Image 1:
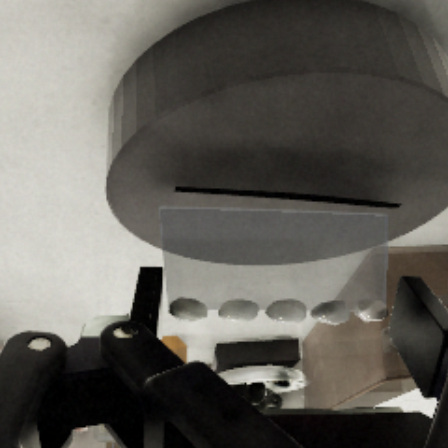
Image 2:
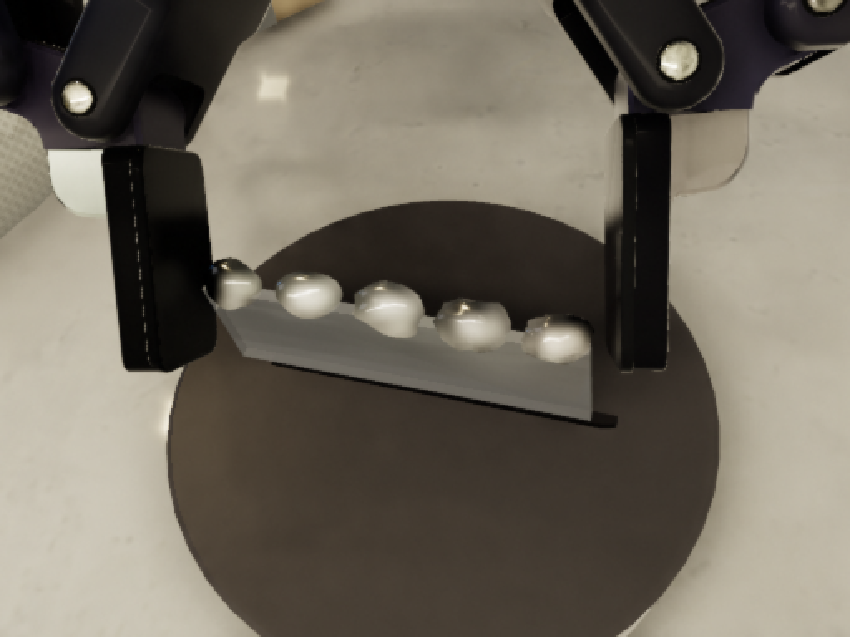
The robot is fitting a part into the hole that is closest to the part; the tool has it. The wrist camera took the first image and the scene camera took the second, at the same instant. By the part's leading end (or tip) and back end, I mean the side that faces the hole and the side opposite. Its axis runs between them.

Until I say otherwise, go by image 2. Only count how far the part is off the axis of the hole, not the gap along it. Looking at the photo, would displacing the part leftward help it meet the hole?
No

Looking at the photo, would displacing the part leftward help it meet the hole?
No

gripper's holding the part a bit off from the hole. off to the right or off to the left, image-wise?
to the left

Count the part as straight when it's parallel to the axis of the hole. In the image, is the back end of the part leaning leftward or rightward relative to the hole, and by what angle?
Leftward, 2°

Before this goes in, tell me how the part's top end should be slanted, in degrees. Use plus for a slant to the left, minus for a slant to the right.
-2°

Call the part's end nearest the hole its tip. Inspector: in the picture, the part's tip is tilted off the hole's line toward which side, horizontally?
Right

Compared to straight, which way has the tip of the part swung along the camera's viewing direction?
Away from the camera

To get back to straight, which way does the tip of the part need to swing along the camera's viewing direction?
Toward the camera
